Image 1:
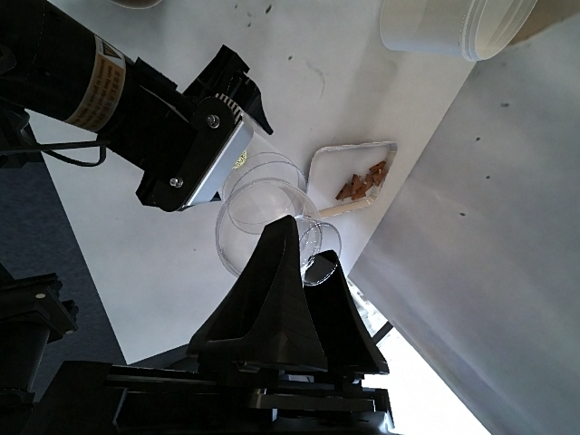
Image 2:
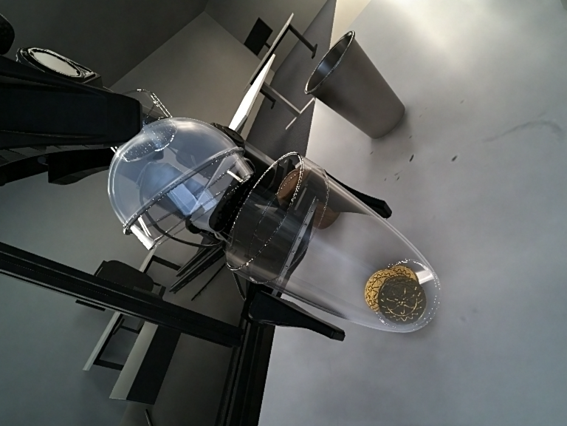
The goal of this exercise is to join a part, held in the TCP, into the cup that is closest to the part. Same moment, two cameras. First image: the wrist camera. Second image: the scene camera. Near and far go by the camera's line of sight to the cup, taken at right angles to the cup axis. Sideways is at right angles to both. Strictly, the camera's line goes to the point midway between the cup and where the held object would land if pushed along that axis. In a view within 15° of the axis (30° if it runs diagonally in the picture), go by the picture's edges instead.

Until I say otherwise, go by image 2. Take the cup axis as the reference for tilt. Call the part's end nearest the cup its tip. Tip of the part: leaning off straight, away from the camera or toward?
Toward

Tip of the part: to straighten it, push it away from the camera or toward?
Away

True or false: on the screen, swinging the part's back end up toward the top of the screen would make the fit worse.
True

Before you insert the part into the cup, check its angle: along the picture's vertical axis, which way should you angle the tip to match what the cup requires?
Up

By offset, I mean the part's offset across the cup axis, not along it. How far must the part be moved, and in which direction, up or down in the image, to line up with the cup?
18.5 mm up

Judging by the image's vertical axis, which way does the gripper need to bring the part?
Up

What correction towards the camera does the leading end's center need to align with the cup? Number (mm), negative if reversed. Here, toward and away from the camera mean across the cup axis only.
11.4
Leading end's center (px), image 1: [260, 227]
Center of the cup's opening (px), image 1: [270, 201]
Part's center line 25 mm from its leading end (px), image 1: [275, 234]
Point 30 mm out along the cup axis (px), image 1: [284, 219]
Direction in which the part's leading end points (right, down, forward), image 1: [-0.58, -0.18, 0.79]
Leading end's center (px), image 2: [205, 210]
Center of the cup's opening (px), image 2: [259, 207]
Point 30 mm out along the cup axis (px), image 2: [218, 183]
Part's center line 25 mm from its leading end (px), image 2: [179, 178]
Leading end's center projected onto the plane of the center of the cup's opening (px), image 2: [241, 229]
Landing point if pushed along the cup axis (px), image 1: [250, 209]
